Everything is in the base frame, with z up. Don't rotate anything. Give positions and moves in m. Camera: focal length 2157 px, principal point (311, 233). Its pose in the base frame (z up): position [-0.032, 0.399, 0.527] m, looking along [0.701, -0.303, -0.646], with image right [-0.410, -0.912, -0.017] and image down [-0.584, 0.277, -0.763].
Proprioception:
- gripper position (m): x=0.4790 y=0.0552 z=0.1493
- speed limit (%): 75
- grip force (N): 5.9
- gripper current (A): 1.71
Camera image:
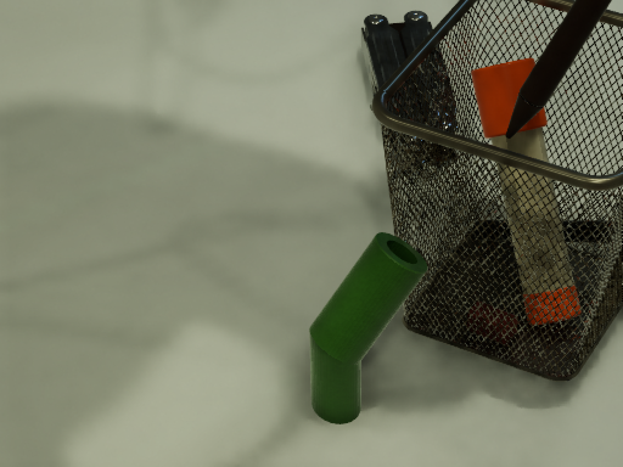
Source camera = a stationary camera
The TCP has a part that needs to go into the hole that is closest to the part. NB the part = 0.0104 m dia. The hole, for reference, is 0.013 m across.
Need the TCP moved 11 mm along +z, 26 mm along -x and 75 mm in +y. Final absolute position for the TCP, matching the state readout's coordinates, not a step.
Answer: x=0.4530 y=0.1302 z=0.1603
